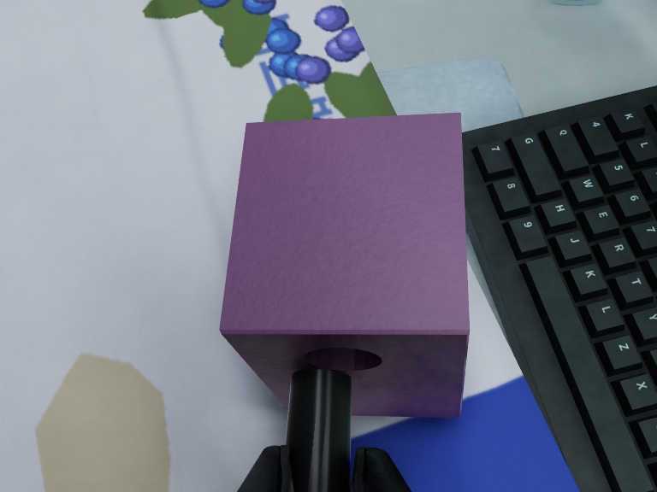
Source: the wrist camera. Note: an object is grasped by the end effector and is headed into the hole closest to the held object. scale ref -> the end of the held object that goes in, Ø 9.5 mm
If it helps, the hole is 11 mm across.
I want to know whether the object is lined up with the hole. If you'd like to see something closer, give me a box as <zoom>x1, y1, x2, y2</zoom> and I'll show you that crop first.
<zoom>230, 262, 460, 492</zoom>
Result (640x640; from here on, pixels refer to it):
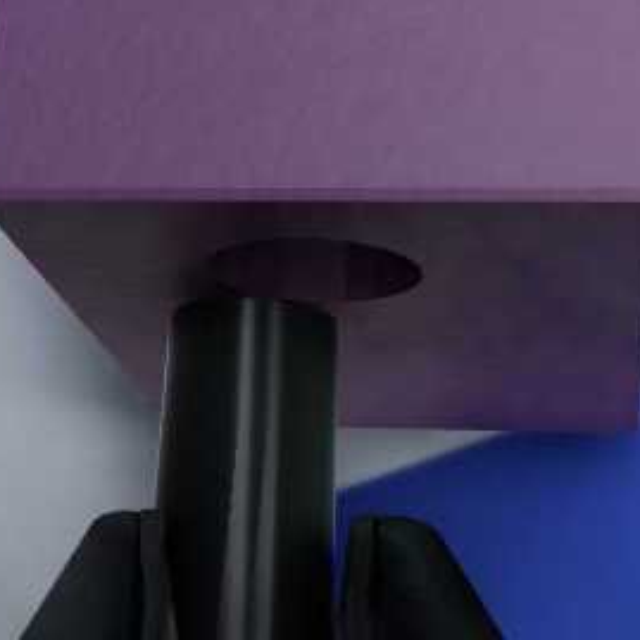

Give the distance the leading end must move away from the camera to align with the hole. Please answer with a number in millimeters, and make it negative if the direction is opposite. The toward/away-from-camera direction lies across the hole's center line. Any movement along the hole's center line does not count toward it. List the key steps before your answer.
Leading end at (254,319), hole at (314,271)
Gap along the axis ≈ 1.1 mm
Pushed straight in, it lands at (255,298)
Its miss has a component of 30.4 px farther from the camera
Scale that way ≈ 5.43 px/mm
Offset = 30.4 / 5.43 = 5.6 mm
Final answer: -5.6

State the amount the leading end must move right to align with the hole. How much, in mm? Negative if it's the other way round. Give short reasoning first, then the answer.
Leading end at (254,319), hole at (314,271)
Gap along the axis ≈ 1.1 mm
Pushed straight in, it lands at (255,298)
Its miss has a component of 57.3 px left
Scale that way ≈ 19.08 px/mm
Offset = 57.3 / 19.08 = 3.0 mm
Final answer: 3.0
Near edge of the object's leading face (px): (254,298)
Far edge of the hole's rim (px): (311,301)
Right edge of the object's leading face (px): (338,323)
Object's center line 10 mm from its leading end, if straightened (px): (243,511)
